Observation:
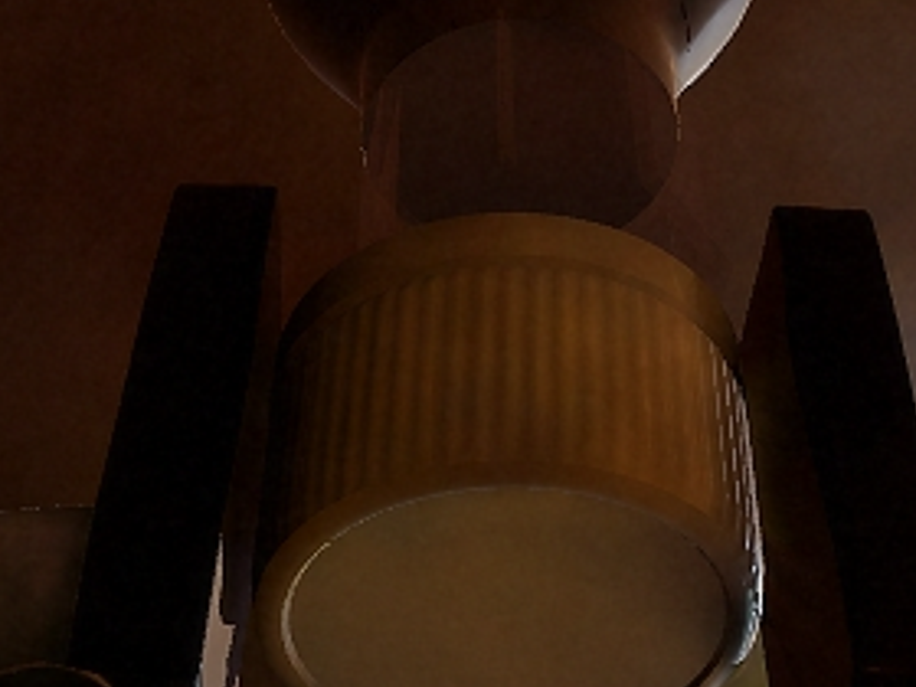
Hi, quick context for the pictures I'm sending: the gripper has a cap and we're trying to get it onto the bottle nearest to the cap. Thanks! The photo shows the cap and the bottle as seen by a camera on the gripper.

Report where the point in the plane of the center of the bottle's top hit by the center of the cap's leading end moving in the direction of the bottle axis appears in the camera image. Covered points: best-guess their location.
(506, 328)
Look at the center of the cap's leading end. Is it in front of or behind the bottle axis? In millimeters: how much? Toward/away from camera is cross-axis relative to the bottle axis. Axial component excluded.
3.0 mm behind
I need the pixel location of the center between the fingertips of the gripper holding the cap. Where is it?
(511, 283)
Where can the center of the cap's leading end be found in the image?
(507, 379)
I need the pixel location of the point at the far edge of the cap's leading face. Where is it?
(516, 523)
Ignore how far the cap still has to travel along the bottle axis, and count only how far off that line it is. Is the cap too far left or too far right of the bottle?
left
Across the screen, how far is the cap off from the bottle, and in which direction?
2.6 mm to the left
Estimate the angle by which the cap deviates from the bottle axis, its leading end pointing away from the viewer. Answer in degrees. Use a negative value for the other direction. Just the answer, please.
-1
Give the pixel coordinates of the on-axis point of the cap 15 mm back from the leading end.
(509, 563)
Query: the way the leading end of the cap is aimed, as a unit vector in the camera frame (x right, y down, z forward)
[-0.02, -0.58, 0.81]
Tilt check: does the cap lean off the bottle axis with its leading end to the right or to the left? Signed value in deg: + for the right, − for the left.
1
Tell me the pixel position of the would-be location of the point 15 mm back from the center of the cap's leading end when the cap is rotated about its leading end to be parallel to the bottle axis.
(514, 561)
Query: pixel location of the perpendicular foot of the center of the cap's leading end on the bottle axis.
(542, 348)
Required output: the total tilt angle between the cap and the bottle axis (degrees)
2
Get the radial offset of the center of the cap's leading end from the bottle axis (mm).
4.0
